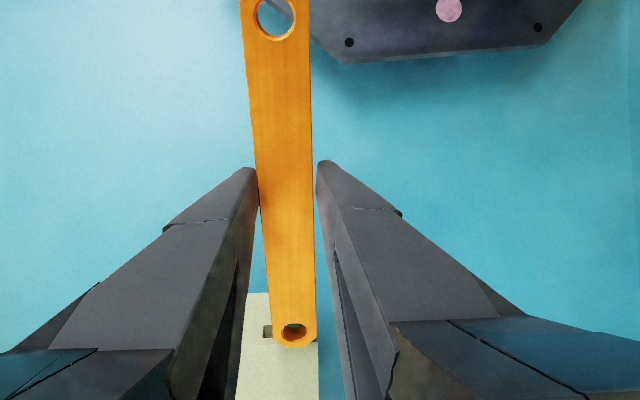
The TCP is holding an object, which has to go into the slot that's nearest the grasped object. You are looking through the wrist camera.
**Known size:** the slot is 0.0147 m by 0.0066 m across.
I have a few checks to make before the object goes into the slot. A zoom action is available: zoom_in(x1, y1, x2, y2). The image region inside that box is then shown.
zoom_in(170, 180, 390, 400)
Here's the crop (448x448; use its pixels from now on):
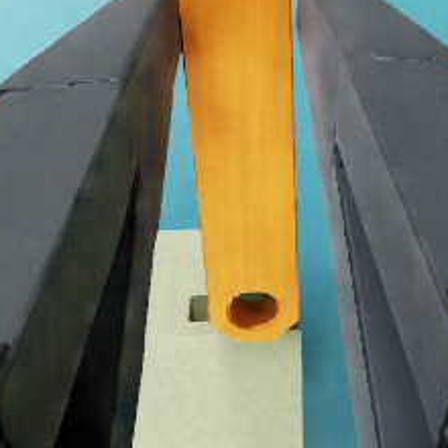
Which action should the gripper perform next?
Swing the object's tail end 7° away from the camera, pivoting on its leading end. Shift the object 3.9 mm left and 7.8 mm away from the camera. Then slide it straight in.
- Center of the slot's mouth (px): [231, 306]
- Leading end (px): [255, 326]
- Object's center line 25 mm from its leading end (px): [248, 208]
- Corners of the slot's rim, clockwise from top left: [190, 295], [273, 292], [274, 318], [187, 322]
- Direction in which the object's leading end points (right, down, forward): [0.01, 0.88, 0.48]
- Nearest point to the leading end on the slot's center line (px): [231, 296]
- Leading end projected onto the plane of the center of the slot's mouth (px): [256, 337]
